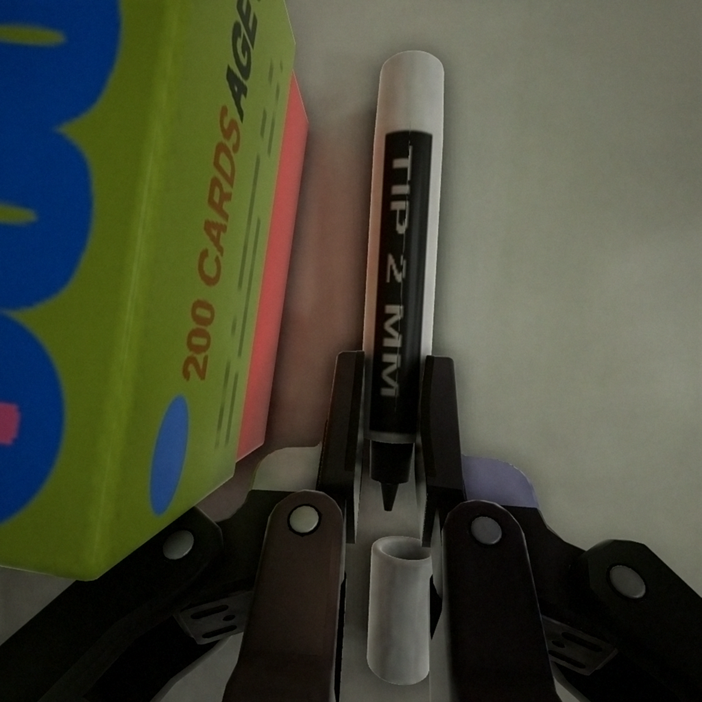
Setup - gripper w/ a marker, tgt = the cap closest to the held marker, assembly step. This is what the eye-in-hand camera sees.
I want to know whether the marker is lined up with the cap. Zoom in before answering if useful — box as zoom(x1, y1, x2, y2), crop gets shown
zoom(290, 400, 520, 630)
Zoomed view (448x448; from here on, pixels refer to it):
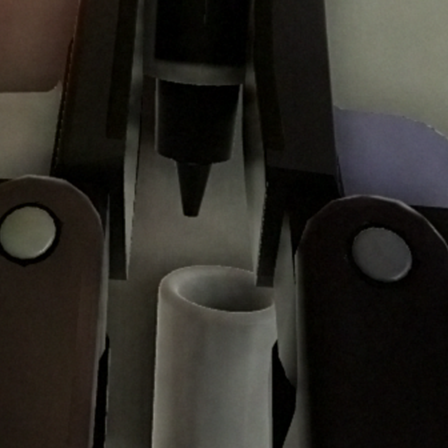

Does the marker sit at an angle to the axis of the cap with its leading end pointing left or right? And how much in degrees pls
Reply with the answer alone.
Right, 0.8°

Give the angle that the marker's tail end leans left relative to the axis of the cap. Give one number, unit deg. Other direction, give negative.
0.8

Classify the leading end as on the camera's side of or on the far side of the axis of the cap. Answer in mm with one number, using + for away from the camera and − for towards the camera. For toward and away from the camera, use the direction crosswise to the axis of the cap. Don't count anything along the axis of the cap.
1.4

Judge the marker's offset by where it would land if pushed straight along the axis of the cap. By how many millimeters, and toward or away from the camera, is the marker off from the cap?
1.4 mm away from the camera.

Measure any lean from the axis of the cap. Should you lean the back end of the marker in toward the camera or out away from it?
away
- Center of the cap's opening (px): (225,288)
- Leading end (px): (190,214)
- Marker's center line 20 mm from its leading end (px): (199,58)
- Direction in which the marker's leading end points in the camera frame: [-0.05, 1.00, 0.00]
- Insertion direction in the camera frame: [-0.07, 1.00, -0.04]
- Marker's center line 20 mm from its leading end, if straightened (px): (201,57)
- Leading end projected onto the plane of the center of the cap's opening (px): (186,279)
